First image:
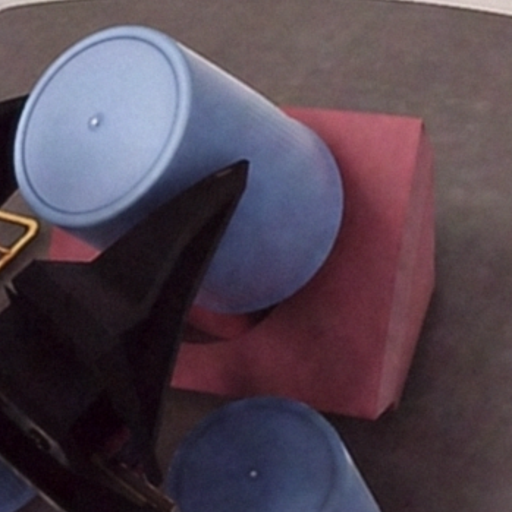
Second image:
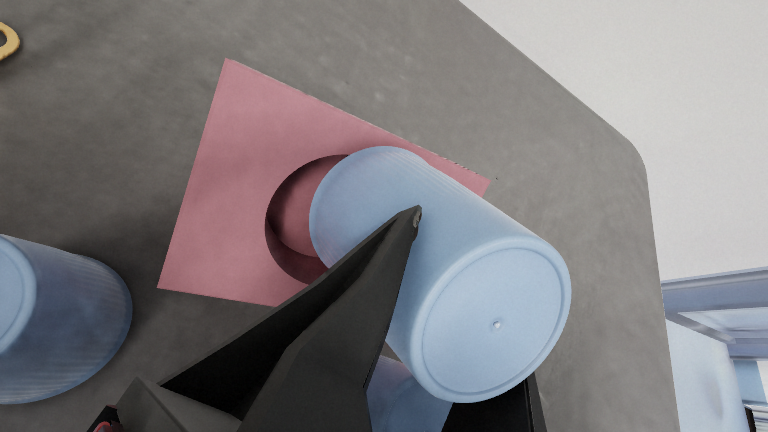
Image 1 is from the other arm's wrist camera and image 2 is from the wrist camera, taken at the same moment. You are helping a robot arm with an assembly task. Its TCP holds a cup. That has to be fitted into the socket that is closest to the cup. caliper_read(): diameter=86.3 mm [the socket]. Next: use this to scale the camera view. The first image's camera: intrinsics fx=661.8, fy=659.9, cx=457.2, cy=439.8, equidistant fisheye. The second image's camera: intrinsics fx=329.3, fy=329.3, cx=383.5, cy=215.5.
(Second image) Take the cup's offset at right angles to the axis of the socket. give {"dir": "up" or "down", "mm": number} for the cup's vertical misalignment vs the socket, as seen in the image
{"dir": "up", "mm": 5}

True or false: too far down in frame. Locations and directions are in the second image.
False

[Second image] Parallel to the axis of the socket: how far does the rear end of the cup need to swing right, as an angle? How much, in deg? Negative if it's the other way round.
-1

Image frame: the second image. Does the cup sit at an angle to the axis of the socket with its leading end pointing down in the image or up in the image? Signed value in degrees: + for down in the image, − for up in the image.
+6

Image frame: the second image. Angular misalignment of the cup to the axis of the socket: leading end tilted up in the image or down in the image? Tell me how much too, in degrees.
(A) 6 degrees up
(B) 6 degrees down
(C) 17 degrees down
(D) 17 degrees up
B

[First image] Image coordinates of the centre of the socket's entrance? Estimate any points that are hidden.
(203,242)

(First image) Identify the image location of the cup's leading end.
(242,210)

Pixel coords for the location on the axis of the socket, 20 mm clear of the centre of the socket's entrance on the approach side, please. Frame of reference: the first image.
(182,238)

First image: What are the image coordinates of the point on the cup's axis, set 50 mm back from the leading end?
(187,177)

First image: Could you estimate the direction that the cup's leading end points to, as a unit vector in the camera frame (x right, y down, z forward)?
[0.06, -0.10, 0.99]

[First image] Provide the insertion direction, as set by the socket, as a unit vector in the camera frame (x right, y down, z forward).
[0.04, -0.20, 0.98]

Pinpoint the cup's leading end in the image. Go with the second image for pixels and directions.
(381,218)

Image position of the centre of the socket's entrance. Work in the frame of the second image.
(341,226)

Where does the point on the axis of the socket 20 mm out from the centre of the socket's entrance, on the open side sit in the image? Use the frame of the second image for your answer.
(349,241)

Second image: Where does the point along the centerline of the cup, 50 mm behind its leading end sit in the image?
(416,251)

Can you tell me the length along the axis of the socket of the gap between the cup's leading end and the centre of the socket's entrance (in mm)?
6 mm

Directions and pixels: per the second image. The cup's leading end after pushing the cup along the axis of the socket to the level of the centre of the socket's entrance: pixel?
(378,214)

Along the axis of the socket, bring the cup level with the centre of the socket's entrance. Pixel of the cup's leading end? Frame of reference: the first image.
(247,212)

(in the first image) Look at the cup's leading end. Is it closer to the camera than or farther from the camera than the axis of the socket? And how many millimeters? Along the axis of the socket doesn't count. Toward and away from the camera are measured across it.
closer, 16 mm

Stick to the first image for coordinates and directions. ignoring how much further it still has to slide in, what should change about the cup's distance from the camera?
make it farther
